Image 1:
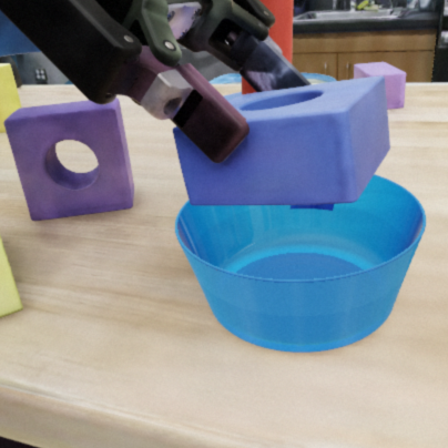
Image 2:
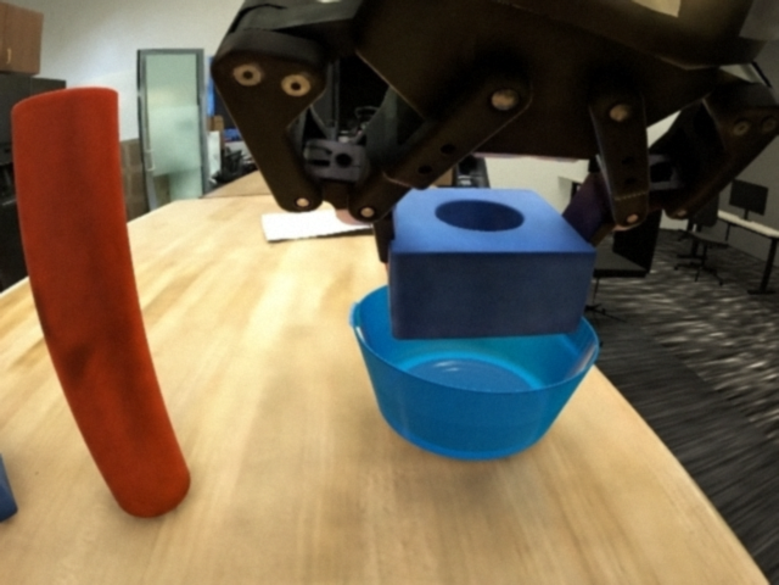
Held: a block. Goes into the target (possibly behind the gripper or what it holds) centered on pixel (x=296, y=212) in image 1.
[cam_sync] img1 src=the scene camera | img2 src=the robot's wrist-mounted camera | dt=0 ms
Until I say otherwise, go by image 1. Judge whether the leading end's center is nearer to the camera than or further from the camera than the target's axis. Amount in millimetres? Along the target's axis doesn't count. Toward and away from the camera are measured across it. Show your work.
Image 1: leading end at (295, 177), target at (296, 212)
Image 2: leading end at (471, 289), target at (478, 319)
Let g be the gap along the axis, d the offset away from image 1's camera, and s the offset to the right in image 1
s ≈ 0.1 mm
In image 1 it looks 17.1 mm out along the axis: 0.9 g + 0.44 d = 17.1
In image 2 it looks -4.6 mm across the axis (right is positive): -0.83 d - 0.56 s = -4.6
Solving: g = 16.3 mm, d = 5.5 mm
So: Further, 5.5 mm
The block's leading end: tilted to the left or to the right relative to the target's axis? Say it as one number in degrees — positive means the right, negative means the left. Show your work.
Leading end at (295, 177)
30 mm back along its center line: (285, 115)
If it were straight, that would be at (294, 116)
The difference has a component of 8.1 px to the left
At about 2.2 px/mm, that's 8.1 / 2.2 = 3.7 mm
Its back end leans asin(3.7 / 30) = 7° that way, so its leading end points to the right
So: 7
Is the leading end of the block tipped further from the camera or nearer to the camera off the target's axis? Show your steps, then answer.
If it were straight, the block would be seen about 68° from end-on
It's seen about 73° from end-on
Its back end leans 73 - 68 = 5° further from the camera, so its leading end points nearer to the camera
So: Nearer
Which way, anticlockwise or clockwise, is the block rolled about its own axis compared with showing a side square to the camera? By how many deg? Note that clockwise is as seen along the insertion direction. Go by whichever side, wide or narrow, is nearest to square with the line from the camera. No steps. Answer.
Clockwise, 22 degrees
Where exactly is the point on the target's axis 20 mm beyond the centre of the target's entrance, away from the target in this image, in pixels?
(295, 174)
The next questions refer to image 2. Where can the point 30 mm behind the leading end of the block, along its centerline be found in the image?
(477, 228)
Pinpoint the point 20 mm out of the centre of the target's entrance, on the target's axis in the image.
(482, 280)
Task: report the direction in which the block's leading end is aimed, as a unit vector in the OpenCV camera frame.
[0.02, 0.86, 0.51]
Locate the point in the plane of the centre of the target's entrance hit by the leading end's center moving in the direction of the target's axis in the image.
(468, 321)
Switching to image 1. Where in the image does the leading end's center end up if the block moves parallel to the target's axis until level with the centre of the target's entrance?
(296, 207)
